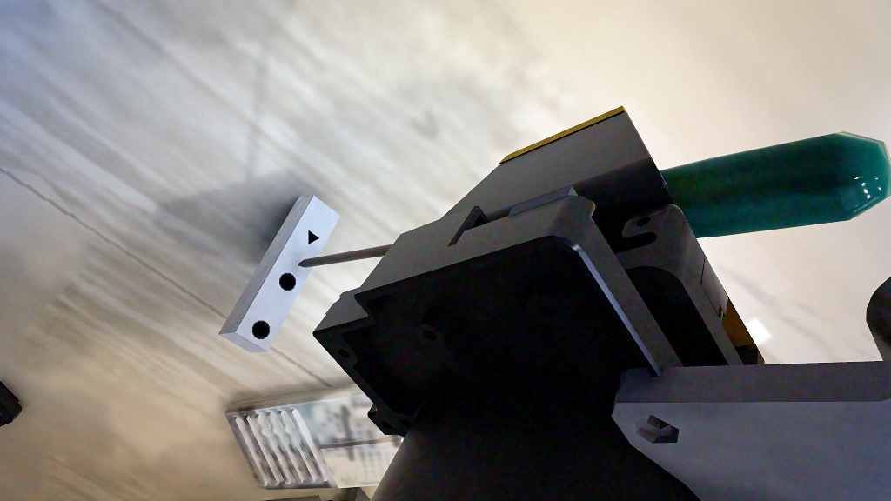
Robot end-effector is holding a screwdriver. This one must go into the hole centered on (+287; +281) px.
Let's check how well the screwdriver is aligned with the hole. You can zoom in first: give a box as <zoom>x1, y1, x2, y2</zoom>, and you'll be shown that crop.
<zoom>260, 210, 360, 310</zoom>
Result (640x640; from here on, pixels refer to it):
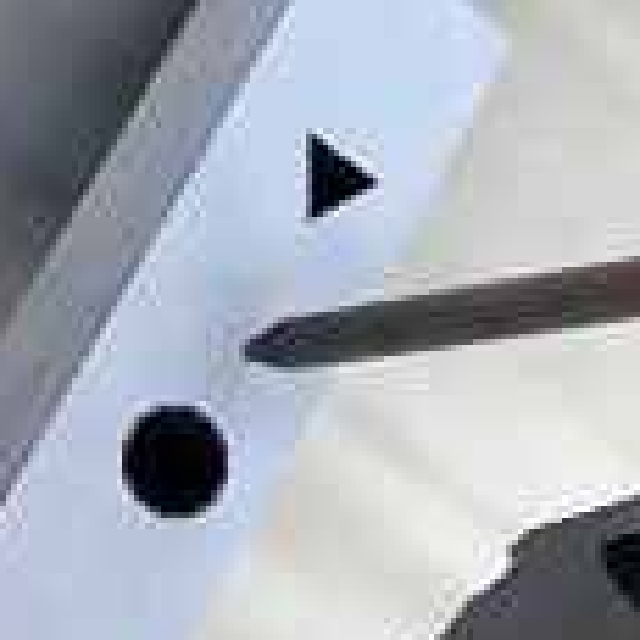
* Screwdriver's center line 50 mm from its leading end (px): [517, 307]
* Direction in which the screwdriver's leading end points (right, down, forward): [-0.63, 0.09, 0.77]

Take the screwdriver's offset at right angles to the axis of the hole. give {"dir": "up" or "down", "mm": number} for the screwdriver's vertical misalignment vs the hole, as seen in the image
{"dir": "up", "mm": 8.0}

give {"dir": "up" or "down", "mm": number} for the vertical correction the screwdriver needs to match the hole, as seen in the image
{"dir": "down", "mm": 8.0}
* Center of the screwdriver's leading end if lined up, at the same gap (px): [182, 459]
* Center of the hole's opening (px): [176, 461]

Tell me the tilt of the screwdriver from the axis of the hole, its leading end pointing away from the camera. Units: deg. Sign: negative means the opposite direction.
3
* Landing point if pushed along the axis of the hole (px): [241, 353]

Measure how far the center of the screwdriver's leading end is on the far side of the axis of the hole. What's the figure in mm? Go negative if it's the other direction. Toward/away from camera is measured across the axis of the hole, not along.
9.0

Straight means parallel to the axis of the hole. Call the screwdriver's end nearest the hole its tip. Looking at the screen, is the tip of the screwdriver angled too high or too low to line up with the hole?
Too high

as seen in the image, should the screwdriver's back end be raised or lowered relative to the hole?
it should be raised.
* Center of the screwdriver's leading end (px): [247, 351]
